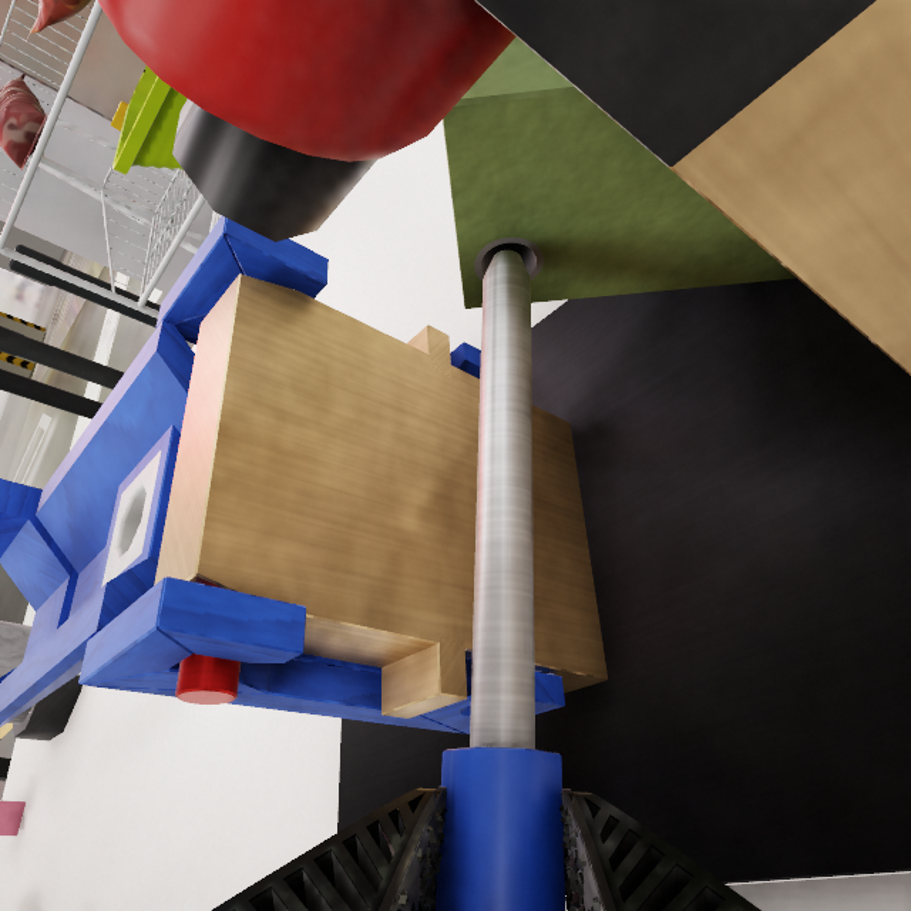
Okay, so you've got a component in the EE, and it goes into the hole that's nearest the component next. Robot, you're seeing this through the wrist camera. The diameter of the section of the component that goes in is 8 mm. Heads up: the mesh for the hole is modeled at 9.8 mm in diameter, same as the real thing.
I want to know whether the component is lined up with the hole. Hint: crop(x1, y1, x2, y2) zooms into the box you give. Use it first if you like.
crop(370, 130, 640, 400)
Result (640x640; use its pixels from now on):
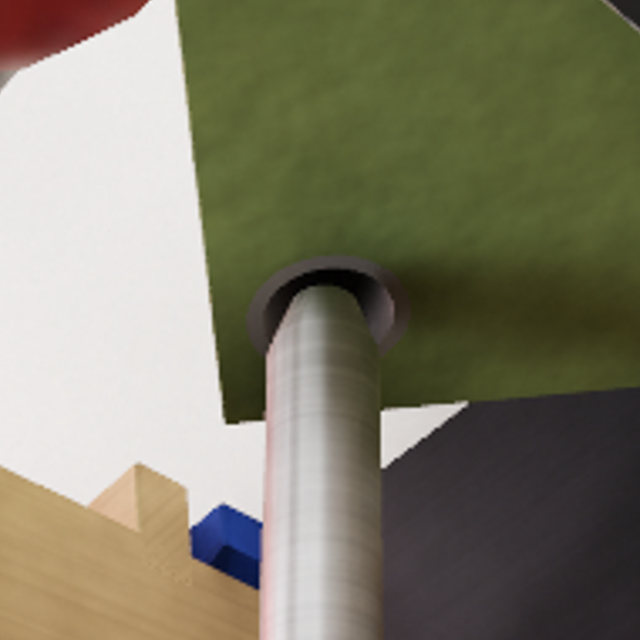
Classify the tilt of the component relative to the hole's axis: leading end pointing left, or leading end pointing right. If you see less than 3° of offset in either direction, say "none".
Right
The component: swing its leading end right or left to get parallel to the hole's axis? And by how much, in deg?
Left, 5°
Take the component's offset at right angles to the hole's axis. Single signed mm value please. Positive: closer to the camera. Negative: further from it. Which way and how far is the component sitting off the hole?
4
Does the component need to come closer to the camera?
No.
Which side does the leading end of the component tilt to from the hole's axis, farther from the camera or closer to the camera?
Closer
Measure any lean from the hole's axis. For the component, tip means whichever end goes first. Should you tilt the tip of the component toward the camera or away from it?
away
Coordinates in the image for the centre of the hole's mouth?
(328, 318)
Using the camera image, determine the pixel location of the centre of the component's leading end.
(324, 306)
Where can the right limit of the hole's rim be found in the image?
(393, 309)
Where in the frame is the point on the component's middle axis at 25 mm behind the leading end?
(321, 595)
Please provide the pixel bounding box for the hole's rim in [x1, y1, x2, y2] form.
[263, 268, 393, 365]
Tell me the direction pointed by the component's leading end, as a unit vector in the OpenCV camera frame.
[0.04, -0.88, 0.47]
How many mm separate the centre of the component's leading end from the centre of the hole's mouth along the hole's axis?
3 mm
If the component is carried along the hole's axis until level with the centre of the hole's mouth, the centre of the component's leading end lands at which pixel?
(321, 280)
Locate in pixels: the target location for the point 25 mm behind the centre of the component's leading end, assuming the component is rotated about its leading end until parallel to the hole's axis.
(353, 581)
